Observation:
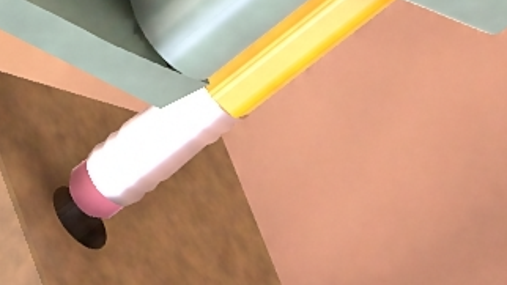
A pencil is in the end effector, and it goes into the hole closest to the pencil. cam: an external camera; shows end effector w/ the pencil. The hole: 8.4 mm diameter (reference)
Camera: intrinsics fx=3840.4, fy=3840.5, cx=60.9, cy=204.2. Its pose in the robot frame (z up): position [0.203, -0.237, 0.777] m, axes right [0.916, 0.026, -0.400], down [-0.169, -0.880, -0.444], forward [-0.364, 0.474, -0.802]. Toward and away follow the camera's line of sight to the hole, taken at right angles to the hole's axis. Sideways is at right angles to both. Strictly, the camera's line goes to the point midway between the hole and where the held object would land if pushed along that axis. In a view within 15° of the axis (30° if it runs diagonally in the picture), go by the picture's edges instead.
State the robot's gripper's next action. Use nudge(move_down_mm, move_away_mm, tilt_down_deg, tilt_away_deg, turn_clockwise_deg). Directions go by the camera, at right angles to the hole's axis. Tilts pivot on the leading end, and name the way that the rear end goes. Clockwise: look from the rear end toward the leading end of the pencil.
nudge(1.4, 1.0, 0, 0, 0)
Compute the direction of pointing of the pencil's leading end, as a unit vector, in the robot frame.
[-0.90, -0.27, -0.35]
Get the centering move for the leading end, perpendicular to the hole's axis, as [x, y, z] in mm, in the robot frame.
[0.7, -0.3, -1.5]
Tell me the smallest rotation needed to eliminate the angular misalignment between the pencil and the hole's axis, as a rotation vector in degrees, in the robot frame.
[0, 0, 0]
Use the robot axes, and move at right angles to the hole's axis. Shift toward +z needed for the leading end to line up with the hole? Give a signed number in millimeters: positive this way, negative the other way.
-1.5
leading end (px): [84, 198]
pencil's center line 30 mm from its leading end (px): [277, 48]
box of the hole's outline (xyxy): [52, 186, 106, 249]
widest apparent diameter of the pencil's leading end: 61 px
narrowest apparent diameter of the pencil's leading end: 29 px
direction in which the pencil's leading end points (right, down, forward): [-0.69, 0.54, 0.48]
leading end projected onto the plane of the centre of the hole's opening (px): [69, 210]
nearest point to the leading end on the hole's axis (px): [95, 205]
